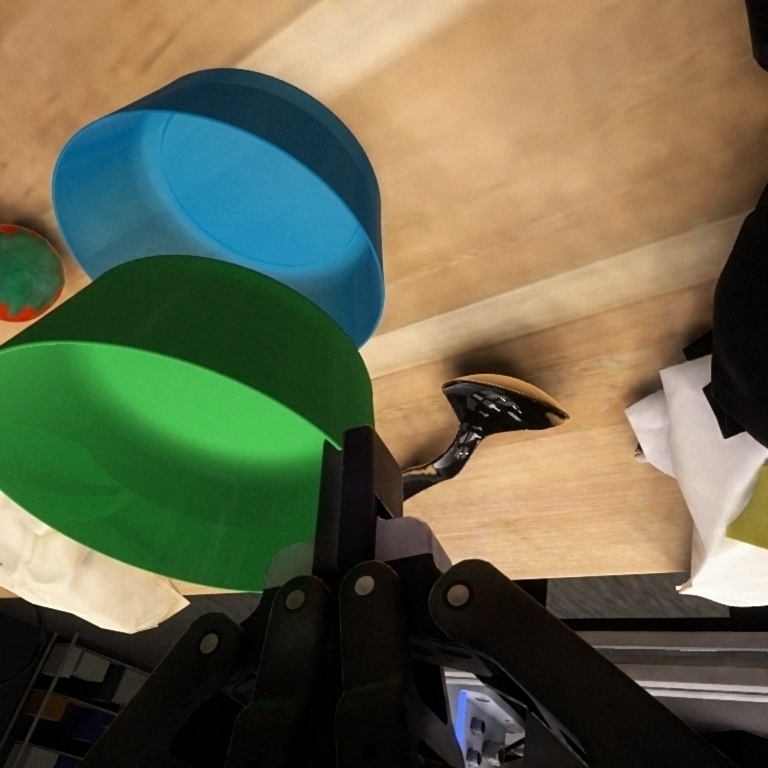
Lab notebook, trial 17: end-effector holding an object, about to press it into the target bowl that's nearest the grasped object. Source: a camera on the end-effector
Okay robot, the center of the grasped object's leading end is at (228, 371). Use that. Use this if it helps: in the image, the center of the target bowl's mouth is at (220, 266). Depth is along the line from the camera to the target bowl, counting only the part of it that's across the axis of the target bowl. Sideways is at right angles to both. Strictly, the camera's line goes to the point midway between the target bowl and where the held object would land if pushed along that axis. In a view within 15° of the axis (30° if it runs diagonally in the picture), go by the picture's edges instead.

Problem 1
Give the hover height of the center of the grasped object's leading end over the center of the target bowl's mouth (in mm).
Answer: 39 mm
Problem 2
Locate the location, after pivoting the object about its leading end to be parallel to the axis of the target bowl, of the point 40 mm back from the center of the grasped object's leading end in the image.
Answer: (180, 478)
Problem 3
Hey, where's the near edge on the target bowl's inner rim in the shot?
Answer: (272, 145)
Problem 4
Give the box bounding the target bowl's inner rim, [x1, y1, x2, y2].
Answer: [56, 112, 379, 369]
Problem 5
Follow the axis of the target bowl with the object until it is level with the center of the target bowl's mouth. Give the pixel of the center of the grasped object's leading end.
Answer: (266, 288)
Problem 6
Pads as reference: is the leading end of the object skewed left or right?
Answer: Right
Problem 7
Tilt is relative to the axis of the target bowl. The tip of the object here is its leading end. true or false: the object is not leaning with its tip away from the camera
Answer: false
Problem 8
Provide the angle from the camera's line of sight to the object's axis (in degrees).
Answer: 52°
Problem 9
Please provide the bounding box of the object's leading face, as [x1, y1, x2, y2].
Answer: [83, 252, 372, 459]
